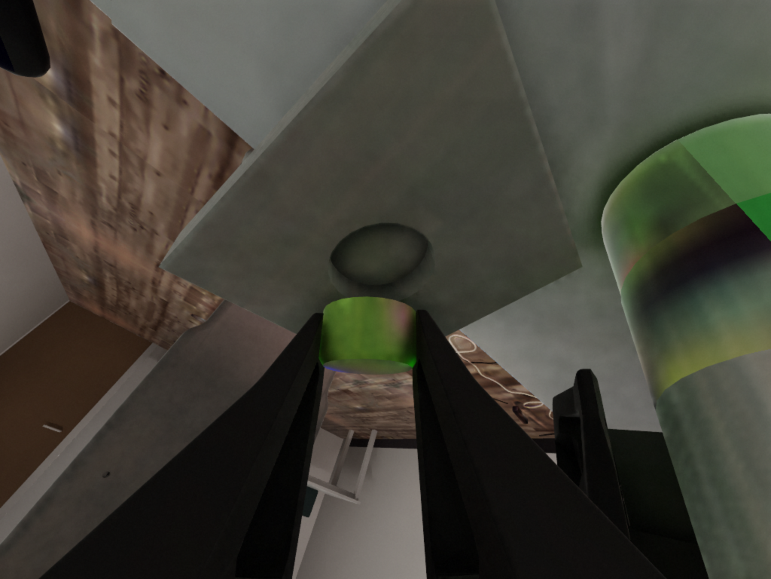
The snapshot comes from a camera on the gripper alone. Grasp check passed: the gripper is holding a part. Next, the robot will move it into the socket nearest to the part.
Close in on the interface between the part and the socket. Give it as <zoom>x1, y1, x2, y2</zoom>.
<zoom>270, 190, 490, 410</zoom>
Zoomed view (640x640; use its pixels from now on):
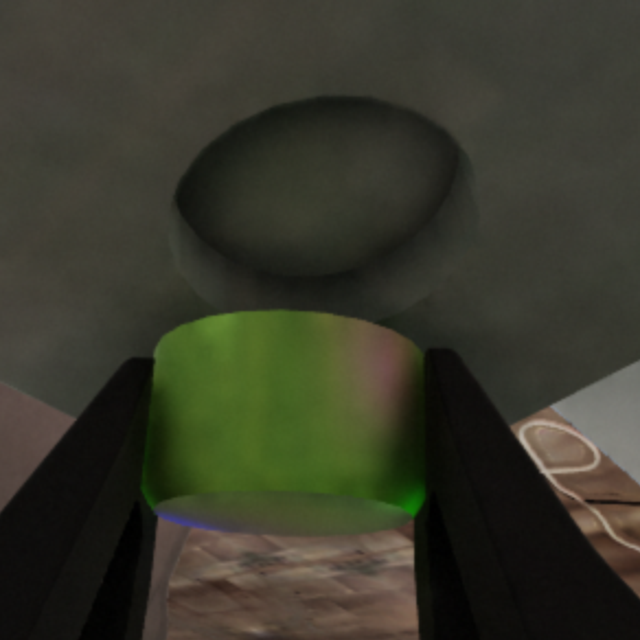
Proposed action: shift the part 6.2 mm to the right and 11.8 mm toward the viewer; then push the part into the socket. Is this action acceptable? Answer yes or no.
No. Tilt the part's rear end 10 degrees to the right and 18 degrees toward the viewer, pivoting on its leading end. Then make that move, and guide it straight in.
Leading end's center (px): x=290, y=363
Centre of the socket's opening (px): x=327, y=230
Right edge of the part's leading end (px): x=425, y=364
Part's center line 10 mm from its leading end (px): x=286, y=450
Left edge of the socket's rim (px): x=170, y=252
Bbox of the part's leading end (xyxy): [154, 309, 424, 403]
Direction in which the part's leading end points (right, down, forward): [0.02, -0.91, 0.42]
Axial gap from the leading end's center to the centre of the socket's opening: 8.4 mm
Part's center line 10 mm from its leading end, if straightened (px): x=299, y=437
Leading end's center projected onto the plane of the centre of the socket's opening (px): x=284, y=309
